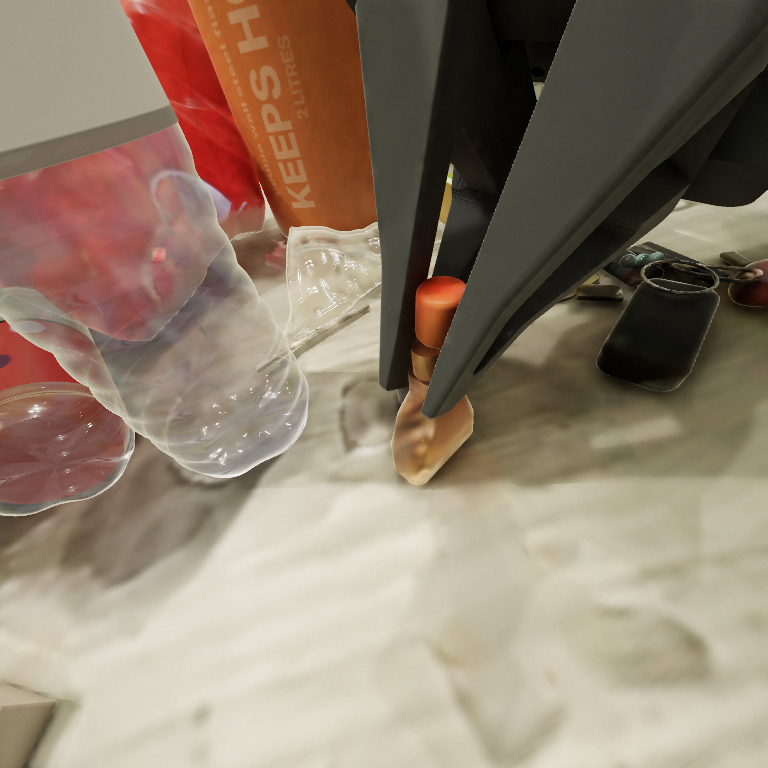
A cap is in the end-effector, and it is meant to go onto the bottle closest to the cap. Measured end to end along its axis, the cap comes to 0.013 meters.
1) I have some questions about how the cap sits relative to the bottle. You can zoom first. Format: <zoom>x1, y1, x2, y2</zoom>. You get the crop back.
<zoom>380, 260, 490, 370</zoom>
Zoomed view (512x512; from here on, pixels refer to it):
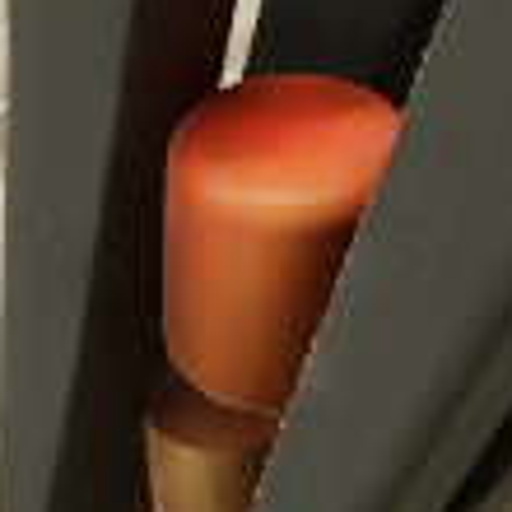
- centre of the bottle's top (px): [223, 394]

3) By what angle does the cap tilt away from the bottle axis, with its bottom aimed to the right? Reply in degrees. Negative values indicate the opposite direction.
-4

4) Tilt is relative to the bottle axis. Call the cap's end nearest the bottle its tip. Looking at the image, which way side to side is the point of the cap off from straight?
Left
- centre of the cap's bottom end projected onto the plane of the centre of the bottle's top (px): [277, 381]
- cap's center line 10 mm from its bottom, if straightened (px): [273, 185]

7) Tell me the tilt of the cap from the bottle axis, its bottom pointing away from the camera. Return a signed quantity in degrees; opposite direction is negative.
4

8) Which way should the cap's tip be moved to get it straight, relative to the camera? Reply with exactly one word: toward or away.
toward
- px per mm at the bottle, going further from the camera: 11.8
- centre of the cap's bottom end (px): [276, 340]
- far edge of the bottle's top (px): [222, 341]
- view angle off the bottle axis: 48°
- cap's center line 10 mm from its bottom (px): [288, 192]
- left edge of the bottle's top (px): [141, 399]
